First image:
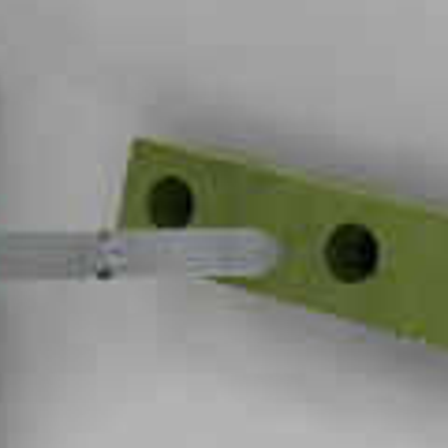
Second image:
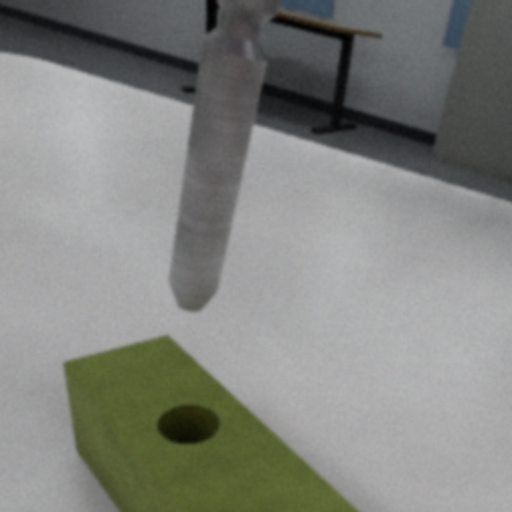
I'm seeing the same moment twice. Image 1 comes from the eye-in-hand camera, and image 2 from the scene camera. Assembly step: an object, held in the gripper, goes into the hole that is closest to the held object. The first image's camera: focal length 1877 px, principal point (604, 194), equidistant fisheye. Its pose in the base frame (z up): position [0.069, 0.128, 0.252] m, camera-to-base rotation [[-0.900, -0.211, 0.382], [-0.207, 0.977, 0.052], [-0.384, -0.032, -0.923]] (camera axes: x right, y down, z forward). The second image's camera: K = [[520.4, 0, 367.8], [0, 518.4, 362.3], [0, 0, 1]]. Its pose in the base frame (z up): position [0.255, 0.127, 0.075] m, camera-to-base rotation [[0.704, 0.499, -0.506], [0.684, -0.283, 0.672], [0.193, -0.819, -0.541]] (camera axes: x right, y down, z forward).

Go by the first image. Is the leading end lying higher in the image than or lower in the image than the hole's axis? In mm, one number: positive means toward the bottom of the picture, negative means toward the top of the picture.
-0.1

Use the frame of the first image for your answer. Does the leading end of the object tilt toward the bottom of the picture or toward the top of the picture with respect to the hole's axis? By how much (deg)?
Up, 1°

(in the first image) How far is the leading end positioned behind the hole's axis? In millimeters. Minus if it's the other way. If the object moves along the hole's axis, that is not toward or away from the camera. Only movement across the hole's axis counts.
0.1

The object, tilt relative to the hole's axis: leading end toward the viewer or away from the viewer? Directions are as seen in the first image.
Toward

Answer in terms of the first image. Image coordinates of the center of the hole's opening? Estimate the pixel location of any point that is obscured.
(350, 253)

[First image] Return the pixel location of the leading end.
(273, 251)

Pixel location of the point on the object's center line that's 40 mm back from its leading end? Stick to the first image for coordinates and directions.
(45, 256)

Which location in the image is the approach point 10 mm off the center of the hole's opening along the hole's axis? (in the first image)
(314, 253)

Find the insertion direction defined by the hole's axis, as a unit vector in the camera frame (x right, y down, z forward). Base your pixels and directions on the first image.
[0.38, 0.03, 0.92]

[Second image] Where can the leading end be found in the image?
(190, 305)

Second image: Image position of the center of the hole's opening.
(189, 423)

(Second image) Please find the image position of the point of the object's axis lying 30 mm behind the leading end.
(235, 53)

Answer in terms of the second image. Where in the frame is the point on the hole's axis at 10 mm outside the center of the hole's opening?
(189, 369)

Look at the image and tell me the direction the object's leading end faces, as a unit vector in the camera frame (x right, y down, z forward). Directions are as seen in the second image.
[-0.34, 0.74, 0.58]

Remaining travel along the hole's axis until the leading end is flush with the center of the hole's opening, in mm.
20.4 mm

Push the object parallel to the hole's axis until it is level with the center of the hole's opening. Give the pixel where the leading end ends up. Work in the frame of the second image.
(189, 424)

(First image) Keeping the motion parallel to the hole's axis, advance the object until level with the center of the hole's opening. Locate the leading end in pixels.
(350, 252)

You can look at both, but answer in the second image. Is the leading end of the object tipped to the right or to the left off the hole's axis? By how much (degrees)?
Left, 7°

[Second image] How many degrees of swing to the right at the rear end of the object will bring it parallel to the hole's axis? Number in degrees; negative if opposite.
-7
